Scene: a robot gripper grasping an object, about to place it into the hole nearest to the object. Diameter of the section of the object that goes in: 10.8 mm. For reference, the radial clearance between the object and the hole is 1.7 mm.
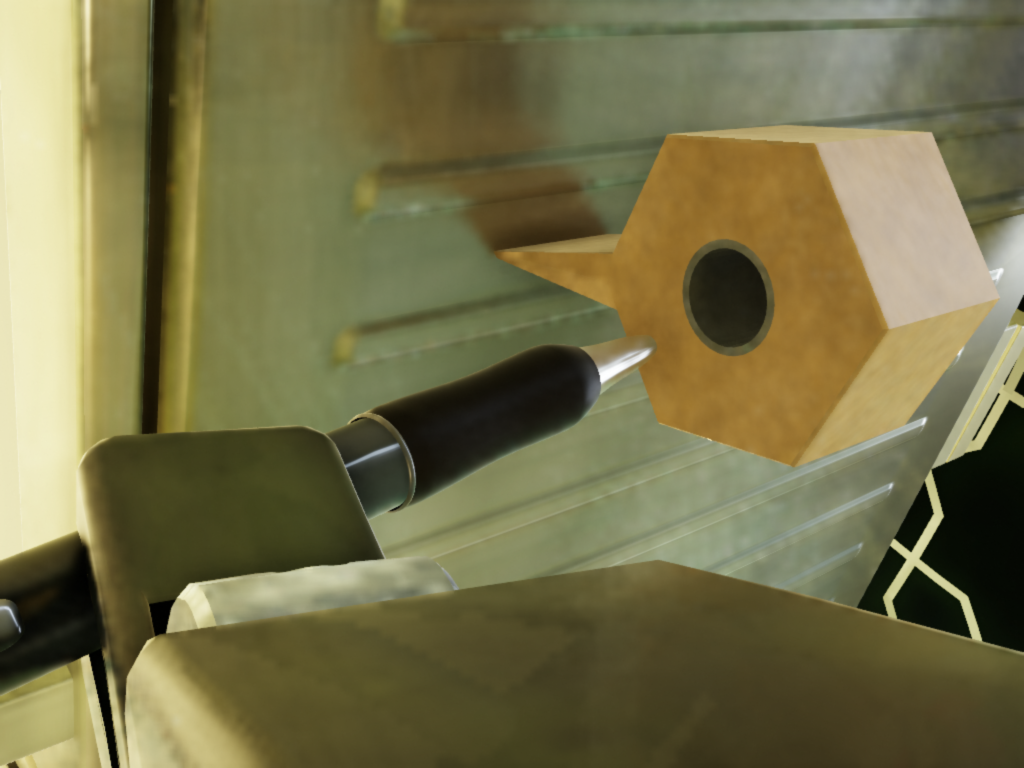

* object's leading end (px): (649, 345)
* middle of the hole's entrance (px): (726, 298)
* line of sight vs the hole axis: 41 degrees

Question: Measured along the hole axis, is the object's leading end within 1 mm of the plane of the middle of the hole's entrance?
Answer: no
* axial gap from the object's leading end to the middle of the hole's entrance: 16.8 mm
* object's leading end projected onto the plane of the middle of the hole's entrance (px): (731, 325)
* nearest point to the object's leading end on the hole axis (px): (643, 316)

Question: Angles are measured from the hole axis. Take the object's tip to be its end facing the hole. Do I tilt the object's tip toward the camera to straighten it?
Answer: Yes.

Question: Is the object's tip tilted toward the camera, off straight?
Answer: No.

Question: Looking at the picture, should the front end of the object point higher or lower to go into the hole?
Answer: lower

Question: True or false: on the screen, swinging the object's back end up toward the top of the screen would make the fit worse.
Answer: False

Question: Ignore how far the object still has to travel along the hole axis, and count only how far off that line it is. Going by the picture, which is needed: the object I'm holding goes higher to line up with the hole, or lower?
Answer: higher

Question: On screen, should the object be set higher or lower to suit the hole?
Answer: higher
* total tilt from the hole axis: 9 degrees
